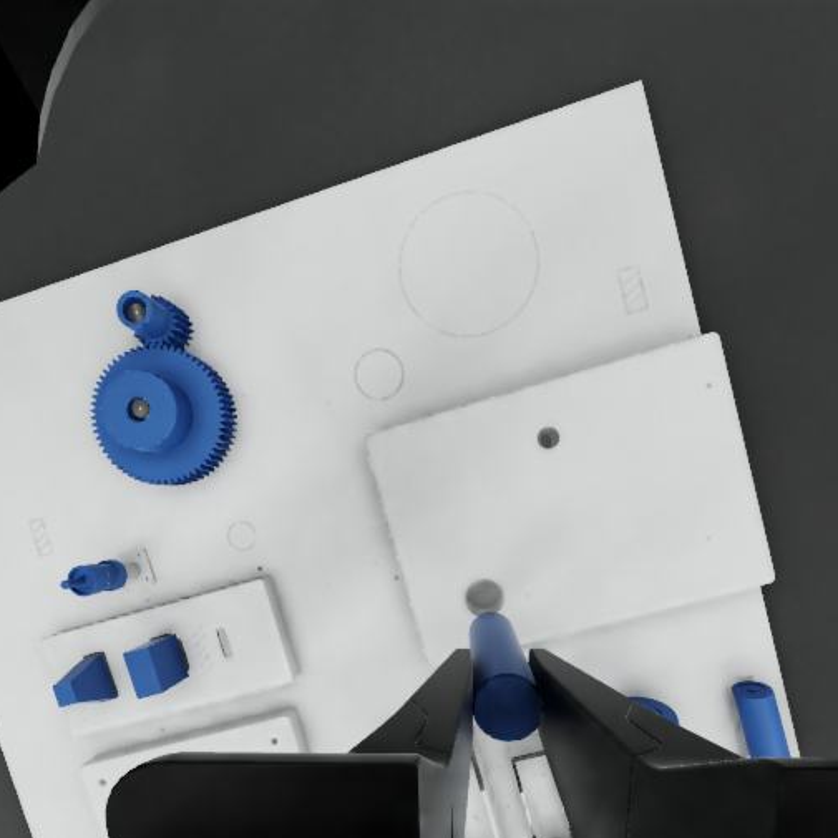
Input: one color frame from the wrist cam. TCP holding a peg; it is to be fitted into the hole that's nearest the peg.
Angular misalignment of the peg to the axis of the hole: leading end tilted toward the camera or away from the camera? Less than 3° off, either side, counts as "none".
none
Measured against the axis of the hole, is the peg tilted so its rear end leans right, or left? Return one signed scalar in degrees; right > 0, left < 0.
0
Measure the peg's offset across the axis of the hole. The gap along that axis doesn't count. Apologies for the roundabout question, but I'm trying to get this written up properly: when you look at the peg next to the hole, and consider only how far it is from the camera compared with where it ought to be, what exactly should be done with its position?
Move it closer to the camera
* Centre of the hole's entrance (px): [484, 598]
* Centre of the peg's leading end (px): [491, 633]
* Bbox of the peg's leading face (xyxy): [468, 611, 514, 655]
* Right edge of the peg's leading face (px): [513, 629]
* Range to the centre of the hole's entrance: 17.1 cm
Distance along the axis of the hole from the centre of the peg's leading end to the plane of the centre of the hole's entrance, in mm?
Hard to tell from nearly end-on: about 16 to 35 mm. A look from the side would help.
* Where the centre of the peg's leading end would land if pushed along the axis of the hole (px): [486, 609]
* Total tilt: 0°
